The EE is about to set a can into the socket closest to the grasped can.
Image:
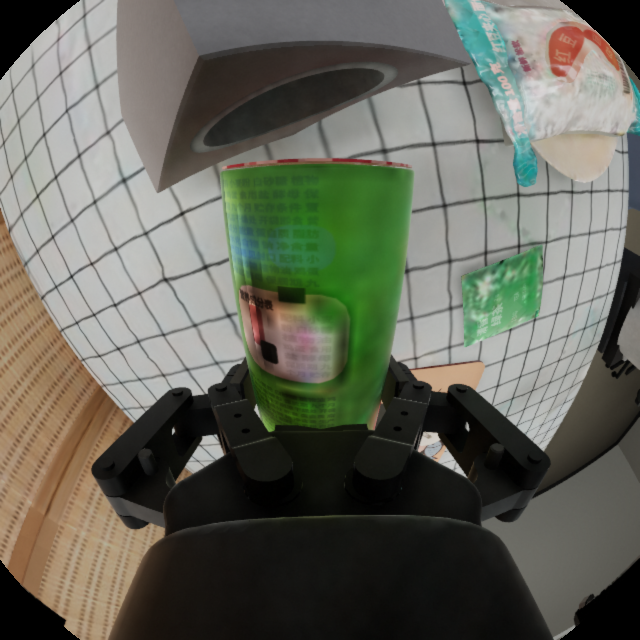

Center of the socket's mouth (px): (293, 107)
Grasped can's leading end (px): (317, 160)
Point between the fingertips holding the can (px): (319, 371)
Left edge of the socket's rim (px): (210, 146)
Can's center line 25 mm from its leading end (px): (318, 226)
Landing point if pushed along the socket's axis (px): (293, 104)
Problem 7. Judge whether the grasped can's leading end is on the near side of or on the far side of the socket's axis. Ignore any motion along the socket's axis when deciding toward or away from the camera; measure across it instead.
Near side
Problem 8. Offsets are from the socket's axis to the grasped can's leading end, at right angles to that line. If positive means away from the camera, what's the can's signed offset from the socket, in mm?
-4.6 mm
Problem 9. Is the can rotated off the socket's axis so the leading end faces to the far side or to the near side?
Far side
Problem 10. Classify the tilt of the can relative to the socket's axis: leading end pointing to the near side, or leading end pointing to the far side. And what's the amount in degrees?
Far side, 2 degrees
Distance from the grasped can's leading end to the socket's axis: 4.6 mm
